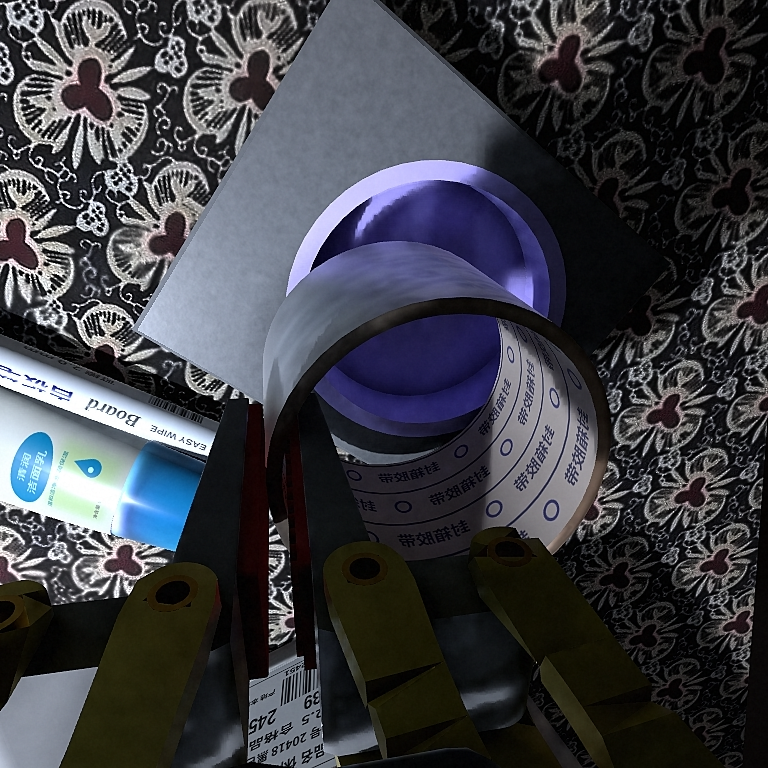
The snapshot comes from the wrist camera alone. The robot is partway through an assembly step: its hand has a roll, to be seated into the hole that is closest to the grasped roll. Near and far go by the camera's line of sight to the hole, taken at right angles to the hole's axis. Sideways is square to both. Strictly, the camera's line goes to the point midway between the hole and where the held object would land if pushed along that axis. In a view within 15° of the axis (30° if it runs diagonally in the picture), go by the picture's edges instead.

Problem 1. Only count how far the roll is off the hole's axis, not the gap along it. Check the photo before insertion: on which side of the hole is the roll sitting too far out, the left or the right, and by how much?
The left, 19 mm

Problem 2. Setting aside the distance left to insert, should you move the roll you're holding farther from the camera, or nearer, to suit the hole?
Nearer

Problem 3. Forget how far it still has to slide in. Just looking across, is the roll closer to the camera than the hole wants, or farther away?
farther away

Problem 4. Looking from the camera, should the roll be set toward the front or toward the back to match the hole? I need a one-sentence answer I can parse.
It should be set toward the front.

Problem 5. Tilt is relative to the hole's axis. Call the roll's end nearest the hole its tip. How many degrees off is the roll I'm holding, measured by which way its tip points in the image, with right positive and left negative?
-3°

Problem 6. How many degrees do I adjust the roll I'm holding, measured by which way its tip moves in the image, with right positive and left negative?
3°

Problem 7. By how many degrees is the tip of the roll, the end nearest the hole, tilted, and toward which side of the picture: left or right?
3° to the left

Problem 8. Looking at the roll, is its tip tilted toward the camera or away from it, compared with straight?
toward

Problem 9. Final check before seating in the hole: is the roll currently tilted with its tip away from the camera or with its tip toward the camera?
It is tilted with its tip 3° toward the camera.
